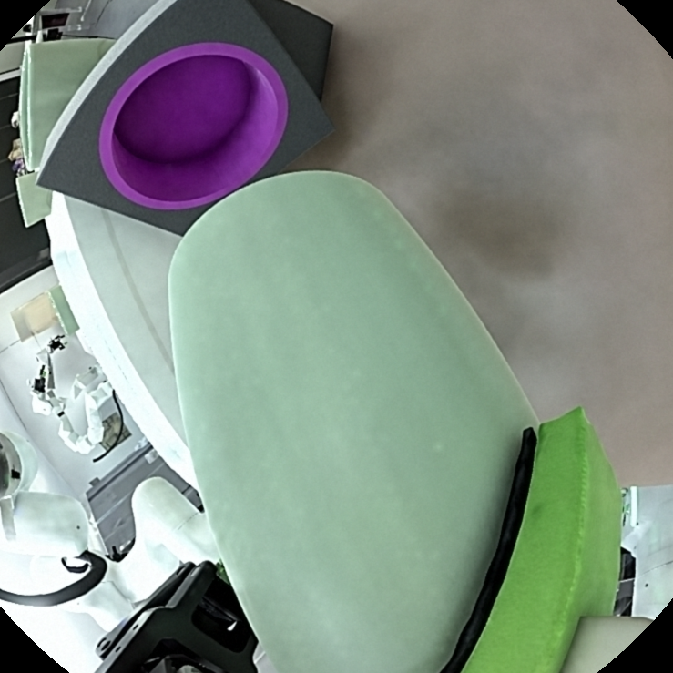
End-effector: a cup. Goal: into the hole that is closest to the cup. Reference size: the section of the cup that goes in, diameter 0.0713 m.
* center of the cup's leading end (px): (286, 264)
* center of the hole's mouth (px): (197, 135)
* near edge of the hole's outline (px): (160, 68)
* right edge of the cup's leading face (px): (390, 222)
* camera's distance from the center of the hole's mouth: 13.6 cm
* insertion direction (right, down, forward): [-0.50, -0.83, 0.23]
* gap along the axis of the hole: 74.7 mm
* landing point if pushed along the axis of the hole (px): (212, 136)
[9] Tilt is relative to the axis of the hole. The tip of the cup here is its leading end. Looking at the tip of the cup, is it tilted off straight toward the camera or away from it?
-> Away
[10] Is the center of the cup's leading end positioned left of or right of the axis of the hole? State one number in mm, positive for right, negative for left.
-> 5.0
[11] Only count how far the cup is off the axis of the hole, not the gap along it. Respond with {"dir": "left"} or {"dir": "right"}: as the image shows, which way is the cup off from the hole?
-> {"dir": "right"}
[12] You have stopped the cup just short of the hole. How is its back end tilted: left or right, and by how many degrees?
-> Left, 7°
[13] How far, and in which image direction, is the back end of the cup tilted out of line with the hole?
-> 7° to the left
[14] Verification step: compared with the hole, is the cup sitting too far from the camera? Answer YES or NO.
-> YES
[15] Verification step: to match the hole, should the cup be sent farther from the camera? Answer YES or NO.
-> NO
